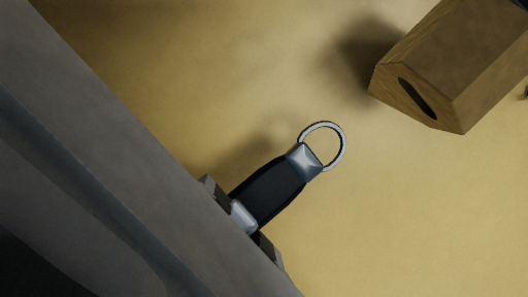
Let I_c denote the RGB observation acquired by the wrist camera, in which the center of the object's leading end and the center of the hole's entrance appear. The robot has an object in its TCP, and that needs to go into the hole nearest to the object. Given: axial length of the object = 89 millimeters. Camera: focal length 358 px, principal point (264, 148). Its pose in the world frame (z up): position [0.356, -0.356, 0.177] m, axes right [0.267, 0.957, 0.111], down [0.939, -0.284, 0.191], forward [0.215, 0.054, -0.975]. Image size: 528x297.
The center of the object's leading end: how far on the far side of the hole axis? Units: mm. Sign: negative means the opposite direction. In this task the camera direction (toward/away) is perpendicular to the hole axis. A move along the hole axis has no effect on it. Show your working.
Leading end at (342, 129), hole at (417, 98)
Gap along the axis ≈ 25.9 mm
Pushed straight in, it lands at (387, 84)
Its miss has a component of 9.5 px to the far side
Scale that way ≈ 0.82 px/mm
Offset = 9.5 / 0.82 = 11.6 mm
Final answer: 11.6
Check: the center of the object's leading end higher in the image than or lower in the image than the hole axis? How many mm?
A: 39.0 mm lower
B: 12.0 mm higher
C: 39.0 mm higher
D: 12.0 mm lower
B
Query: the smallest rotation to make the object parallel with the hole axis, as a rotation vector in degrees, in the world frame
[4, 2, 6]
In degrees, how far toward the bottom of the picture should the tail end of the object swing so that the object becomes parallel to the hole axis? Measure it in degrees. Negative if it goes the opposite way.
4
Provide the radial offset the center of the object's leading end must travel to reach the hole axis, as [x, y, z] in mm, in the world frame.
[6.1, 3.4, 15.1]
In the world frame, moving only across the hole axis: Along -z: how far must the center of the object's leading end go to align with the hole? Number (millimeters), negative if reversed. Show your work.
Move toward the bottom of the picture ≈ 12.0 mm, along [0.82, 0.45, 0.36]
Move to the far side ≈ -11.6 mm, along [0.32, 0.17, -0.93]
z: 12.0 × 0.36 + -11.6 × -0.93 = 15.1 mm
Final answer: -15.1
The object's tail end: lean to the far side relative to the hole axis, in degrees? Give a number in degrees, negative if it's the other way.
-7
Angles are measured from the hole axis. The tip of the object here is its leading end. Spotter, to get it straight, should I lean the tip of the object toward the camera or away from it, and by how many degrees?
Toward the camera, 7°
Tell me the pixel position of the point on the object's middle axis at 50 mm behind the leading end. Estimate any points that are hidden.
(249, 206)
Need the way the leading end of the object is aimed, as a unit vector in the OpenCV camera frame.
[0.77, -0.64, 0.05]
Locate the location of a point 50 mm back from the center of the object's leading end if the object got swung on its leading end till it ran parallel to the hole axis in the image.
(257, 212)
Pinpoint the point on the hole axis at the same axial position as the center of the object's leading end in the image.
(367, 147)
